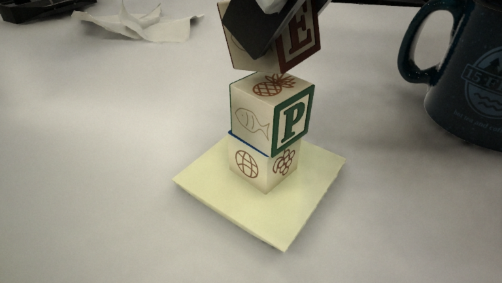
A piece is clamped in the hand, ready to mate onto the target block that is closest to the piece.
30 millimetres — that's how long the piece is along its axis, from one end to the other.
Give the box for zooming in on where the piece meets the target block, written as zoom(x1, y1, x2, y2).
zoom(180, 0, 350, 170)
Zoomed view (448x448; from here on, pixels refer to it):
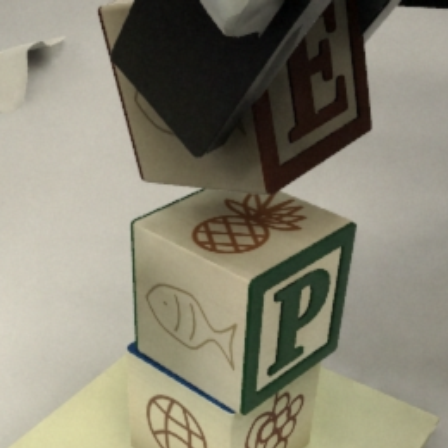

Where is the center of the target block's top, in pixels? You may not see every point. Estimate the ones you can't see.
(244, 220)

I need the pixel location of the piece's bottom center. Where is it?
(255, 156)

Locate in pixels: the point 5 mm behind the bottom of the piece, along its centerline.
(250, 129)

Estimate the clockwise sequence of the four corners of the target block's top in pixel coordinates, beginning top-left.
(128, 220), (237, 171), (359, 221), (252, 283)

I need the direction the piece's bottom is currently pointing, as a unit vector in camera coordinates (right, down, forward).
[0.22, 0.82, 0.53]

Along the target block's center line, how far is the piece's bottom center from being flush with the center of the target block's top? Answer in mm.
11 mm

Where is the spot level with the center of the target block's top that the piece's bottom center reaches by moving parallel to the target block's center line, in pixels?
(252, 212)

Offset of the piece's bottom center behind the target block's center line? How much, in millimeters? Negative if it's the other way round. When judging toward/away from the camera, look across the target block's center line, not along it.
3

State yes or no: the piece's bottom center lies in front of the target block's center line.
No

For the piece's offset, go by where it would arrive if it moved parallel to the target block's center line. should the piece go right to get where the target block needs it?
no

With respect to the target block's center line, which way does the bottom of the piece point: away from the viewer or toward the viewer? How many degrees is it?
Toward, 5°

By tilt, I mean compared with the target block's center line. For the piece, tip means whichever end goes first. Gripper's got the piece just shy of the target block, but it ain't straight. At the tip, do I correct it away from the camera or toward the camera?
Away

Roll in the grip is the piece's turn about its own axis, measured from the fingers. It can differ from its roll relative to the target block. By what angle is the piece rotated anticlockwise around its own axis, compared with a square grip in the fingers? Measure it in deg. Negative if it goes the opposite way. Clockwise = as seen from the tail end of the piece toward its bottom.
-2

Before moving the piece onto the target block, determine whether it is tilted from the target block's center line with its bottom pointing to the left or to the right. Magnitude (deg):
Right, 13°

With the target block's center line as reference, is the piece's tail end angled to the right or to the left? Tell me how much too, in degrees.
Left, 13°

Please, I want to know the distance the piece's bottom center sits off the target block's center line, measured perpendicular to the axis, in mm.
4 mm
